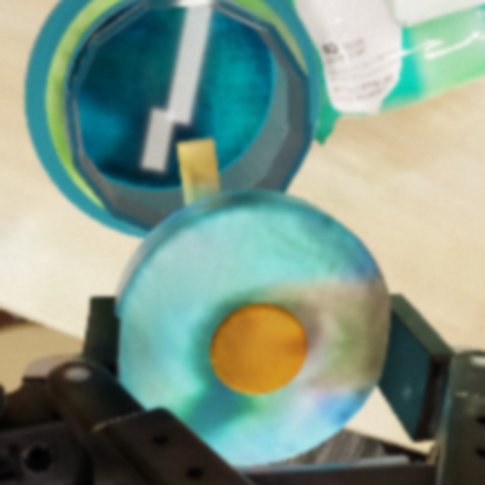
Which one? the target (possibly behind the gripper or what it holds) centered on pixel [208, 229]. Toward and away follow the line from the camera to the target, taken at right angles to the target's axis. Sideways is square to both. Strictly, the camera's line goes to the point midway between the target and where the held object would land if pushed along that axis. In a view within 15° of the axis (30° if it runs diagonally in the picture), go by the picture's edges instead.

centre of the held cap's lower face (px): (246, 321)
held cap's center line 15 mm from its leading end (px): (257, 344)
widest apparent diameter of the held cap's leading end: 266 px
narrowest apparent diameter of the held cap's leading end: 243 px
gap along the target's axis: 6 mm
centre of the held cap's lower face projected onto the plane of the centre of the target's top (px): (241, 310)
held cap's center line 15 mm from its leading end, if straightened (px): (258, 351)
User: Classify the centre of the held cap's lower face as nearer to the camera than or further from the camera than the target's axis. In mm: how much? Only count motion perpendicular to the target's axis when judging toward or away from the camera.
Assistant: further, 25 mm
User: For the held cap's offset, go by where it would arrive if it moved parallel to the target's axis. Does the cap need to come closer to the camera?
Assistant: Yes.
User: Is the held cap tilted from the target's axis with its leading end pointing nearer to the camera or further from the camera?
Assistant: further
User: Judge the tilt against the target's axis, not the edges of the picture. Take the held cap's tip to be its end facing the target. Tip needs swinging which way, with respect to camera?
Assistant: Toward the camera.
